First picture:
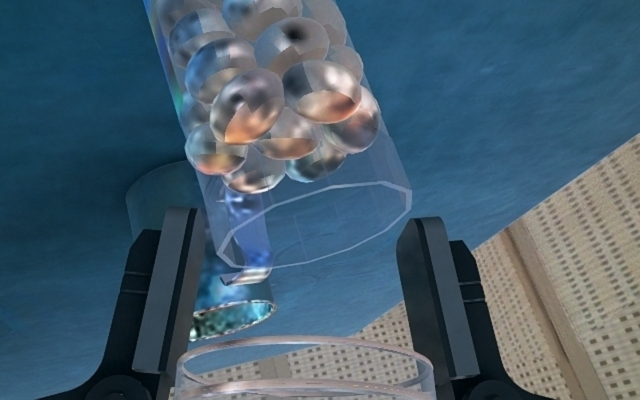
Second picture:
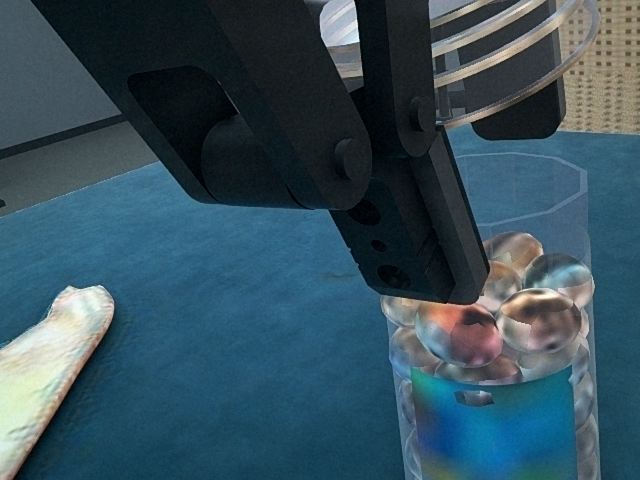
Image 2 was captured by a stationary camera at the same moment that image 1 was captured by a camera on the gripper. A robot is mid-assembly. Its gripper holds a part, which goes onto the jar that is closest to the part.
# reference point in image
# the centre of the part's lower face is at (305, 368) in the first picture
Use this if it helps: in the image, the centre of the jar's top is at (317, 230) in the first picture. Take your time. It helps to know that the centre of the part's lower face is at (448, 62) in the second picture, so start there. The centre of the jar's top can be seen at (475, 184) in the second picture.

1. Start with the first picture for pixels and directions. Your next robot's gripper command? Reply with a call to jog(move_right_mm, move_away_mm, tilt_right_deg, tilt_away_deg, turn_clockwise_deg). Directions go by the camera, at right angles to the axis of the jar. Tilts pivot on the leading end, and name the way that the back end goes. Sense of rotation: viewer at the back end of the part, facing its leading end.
jog(11.5, 0.5, 16, 7, 0)
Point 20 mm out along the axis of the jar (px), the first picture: (342, 310)
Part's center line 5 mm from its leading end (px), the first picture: (304, 392)
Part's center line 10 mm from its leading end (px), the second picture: (433, 14)
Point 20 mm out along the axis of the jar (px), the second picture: (468, 99)
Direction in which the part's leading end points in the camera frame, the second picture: [0.39, 0.75, 0.54]
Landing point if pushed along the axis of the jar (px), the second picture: (460, 203)
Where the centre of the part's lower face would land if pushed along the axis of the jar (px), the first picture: (271, 243)
